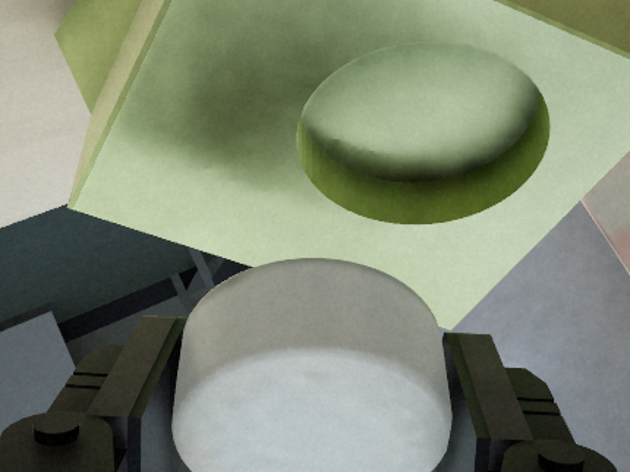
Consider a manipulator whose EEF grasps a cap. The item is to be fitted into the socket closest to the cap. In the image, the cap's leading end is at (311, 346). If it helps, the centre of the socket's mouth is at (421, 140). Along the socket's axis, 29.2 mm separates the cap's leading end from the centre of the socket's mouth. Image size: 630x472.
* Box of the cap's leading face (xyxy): [181, 254, 440, 425]
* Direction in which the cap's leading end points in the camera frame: [0.00, -0.64, 0.77]
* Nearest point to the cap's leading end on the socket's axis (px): (434, 285)
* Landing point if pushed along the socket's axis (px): (314, 204)
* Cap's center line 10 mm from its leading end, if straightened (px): (309, 404)
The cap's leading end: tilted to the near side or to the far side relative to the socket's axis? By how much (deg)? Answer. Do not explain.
5° to the far side
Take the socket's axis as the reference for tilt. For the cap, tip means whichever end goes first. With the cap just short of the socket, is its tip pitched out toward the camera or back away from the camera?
Back away from the camera
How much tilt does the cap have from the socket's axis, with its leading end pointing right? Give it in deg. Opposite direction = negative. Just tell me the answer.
-2
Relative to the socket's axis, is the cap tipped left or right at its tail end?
Right
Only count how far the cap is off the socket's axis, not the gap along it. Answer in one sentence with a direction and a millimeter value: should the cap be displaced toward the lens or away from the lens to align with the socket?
It should be displaced 14.2 mm toward the lens.
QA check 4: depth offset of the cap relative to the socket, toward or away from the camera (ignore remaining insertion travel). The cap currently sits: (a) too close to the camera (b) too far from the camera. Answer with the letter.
b
